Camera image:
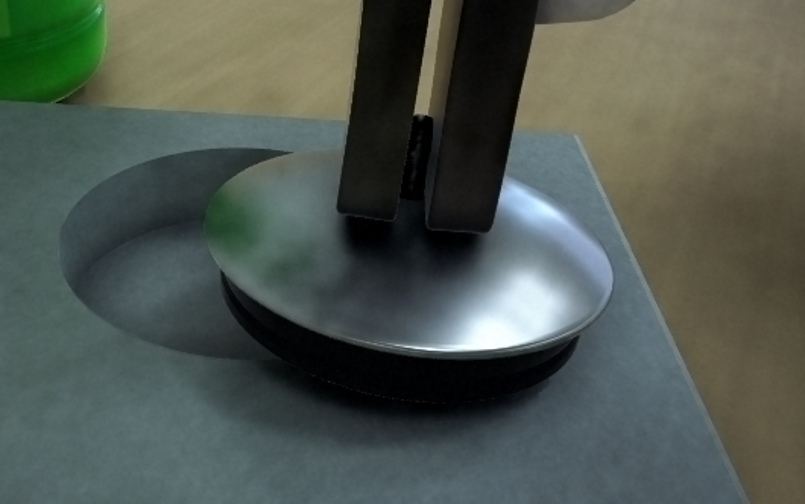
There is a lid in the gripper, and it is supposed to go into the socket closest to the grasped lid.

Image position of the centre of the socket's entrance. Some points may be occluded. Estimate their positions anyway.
[245, 236]
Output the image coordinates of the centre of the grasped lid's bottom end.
[395, 289]
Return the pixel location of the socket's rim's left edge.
[64, 221]
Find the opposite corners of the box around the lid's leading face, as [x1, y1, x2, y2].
[220, 205, 579, 404]
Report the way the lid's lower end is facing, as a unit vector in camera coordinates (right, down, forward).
[-0.06, 0.91, 0.41]
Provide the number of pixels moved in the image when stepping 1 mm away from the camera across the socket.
3.8
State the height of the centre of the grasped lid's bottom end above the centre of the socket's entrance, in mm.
3.0 mm
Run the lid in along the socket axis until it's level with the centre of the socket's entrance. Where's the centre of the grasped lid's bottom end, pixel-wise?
[393, 307]
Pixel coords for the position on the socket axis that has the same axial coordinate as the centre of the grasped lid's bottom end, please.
[245, 218]
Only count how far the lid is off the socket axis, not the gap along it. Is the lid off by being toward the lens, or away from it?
Toward the lens, 14.0 mm.
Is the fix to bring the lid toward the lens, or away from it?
Away from the lens, 14.0 mm.
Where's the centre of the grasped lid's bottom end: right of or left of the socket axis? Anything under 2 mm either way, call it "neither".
Right
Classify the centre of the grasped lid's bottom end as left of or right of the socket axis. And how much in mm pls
Right, 21.1 mm
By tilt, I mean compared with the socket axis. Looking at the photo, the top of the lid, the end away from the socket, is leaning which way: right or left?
right
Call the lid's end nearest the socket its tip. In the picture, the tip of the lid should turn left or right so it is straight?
right
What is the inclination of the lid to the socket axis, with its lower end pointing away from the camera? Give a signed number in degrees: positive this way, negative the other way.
-4
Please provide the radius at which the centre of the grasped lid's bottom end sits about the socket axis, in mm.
25.3 mm
